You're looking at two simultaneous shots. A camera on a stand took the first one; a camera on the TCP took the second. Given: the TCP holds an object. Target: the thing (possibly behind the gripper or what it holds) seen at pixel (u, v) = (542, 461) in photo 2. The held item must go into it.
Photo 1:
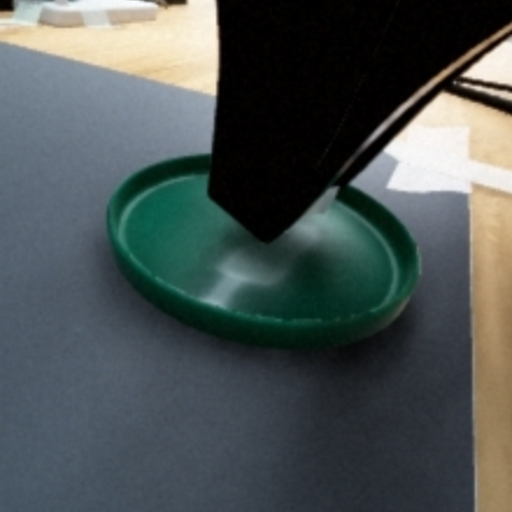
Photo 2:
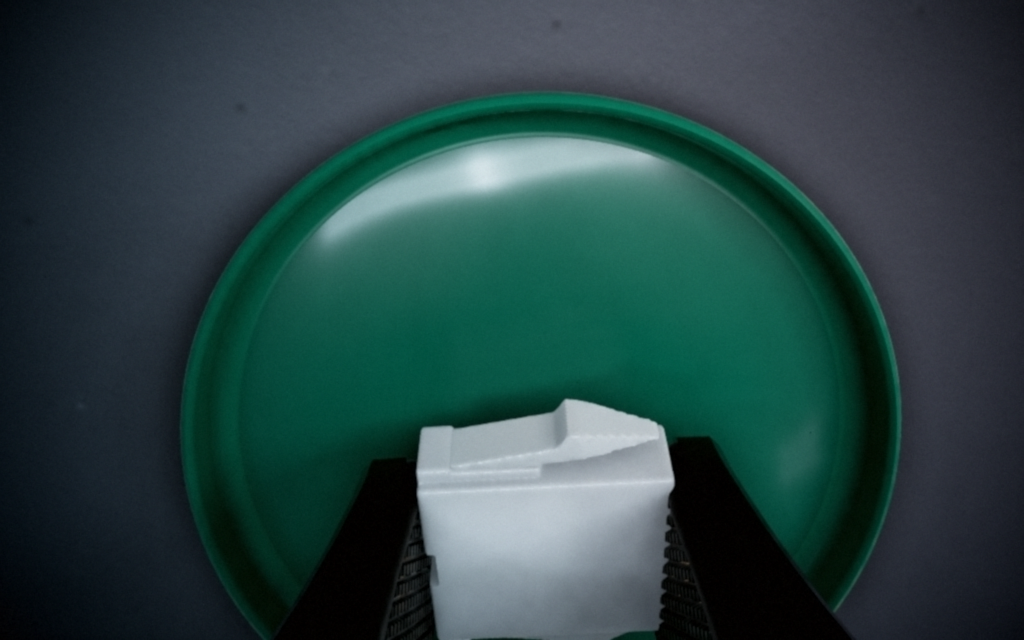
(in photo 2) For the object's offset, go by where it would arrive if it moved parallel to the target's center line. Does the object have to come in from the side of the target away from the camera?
Yes

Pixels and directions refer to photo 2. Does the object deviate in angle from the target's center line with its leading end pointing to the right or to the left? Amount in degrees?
2 deg right

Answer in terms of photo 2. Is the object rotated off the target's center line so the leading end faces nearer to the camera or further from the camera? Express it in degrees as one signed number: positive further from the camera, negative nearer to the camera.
-14

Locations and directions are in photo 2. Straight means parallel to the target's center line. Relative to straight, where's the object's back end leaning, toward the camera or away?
It's leaning away from the camera.
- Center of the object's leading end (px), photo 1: [270, 187]
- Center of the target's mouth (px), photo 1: [261, 213]
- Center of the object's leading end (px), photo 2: [546, 505]
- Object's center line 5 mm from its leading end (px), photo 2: [548, 536]
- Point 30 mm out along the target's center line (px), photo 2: [555, 600]
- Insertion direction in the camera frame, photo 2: [-0.01, -0.31, 0.95]
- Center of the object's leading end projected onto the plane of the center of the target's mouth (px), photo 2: [543, 470]
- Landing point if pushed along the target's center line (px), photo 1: [264, 215]

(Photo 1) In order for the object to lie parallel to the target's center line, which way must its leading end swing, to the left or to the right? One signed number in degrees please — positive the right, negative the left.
12
